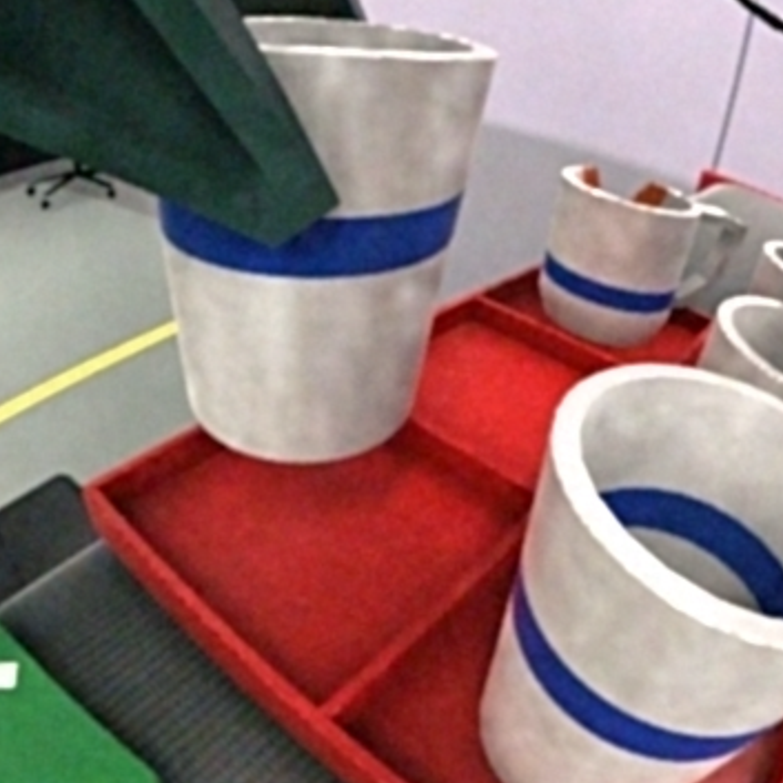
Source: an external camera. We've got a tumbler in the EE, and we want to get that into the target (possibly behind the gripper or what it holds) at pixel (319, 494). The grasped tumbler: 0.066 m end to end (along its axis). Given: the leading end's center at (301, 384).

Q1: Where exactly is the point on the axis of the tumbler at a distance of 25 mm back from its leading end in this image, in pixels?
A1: (305, 270)
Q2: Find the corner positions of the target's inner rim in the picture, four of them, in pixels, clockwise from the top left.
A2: (95, 487), (323, 368), (544, 497), (317, 709)
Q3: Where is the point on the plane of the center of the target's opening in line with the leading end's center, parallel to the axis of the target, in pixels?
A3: (301, 496)
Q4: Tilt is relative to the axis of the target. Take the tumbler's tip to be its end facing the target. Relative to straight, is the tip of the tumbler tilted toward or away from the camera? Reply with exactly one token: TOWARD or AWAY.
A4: AWAY
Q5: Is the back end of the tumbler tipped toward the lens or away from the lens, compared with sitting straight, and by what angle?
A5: Toward the lens, 3°
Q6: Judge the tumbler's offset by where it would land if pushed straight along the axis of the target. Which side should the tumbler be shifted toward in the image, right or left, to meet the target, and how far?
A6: Right, 4.0 mm
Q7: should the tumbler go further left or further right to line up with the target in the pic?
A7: further right
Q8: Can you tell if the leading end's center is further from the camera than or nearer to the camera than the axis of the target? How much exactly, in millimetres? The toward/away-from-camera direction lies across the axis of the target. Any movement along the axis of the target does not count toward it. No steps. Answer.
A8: 0.5 mm nearer
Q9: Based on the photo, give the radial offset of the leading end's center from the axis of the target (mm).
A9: 4.0
